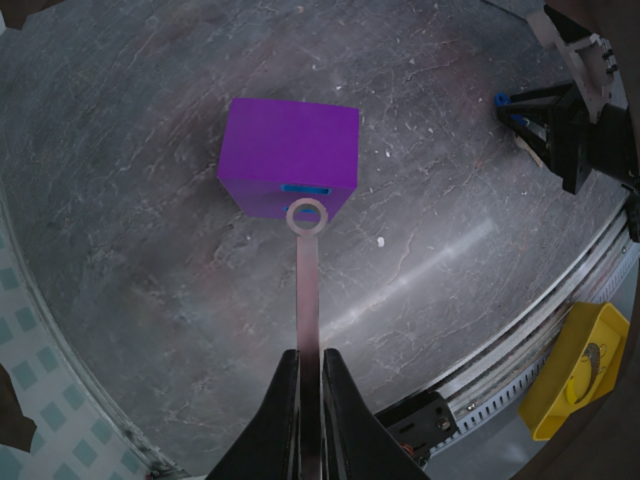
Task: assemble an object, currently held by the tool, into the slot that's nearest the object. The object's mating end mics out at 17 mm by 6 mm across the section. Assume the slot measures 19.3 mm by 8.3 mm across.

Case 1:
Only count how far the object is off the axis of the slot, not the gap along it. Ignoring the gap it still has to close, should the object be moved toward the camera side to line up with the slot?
No
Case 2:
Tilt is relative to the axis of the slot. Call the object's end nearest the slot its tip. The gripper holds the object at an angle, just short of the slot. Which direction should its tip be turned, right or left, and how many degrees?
Right, 4.6 degrees
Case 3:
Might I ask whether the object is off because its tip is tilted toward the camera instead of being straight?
No
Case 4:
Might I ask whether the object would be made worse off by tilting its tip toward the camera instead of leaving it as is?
No
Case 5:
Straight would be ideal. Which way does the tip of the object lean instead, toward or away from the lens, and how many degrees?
Away from the lens, 10.9°
